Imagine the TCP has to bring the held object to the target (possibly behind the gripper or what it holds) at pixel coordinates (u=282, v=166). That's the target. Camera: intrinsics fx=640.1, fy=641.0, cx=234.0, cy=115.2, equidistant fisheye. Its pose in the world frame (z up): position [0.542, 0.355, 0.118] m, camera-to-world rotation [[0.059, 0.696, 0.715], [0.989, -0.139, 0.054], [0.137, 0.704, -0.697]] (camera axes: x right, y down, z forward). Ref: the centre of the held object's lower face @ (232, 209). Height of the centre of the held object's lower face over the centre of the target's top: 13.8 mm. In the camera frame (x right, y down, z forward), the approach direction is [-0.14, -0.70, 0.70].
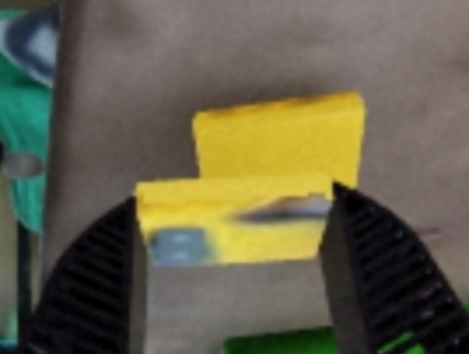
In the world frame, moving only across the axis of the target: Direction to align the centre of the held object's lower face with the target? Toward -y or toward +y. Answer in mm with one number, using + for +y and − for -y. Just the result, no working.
+13.9
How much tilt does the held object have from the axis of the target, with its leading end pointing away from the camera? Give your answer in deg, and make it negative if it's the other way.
-9
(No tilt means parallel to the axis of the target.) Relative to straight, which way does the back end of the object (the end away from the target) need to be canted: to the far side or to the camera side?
Camera side
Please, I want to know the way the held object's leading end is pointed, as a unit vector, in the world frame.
[-0.17, 0.08, -0.98]
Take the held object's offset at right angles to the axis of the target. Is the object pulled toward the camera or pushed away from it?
pulled
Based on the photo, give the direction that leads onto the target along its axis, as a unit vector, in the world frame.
[0.00, 0.00, -1.00]
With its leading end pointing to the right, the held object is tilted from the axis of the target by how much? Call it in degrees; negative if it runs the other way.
+6
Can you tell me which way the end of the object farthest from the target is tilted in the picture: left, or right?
Left
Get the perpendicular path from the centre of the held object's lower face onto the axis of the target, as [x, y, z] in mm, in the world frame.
[4.2, 13.9, 0.0]
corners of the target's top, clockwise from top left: (194, 133), (367, 108), (356, 193), (207, 216)
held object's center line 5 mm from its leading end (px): (234, 230)
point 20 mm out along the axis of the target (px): (299, 233)
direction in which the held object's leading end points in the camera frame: [-0.06, -0.82, 0.57]
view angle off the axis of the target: 51 degrees
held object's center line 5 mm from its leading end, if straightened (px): (236, 228)
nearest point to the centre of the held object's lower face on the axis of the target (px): (293, 211)
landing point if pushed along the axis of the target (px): (225, 163)
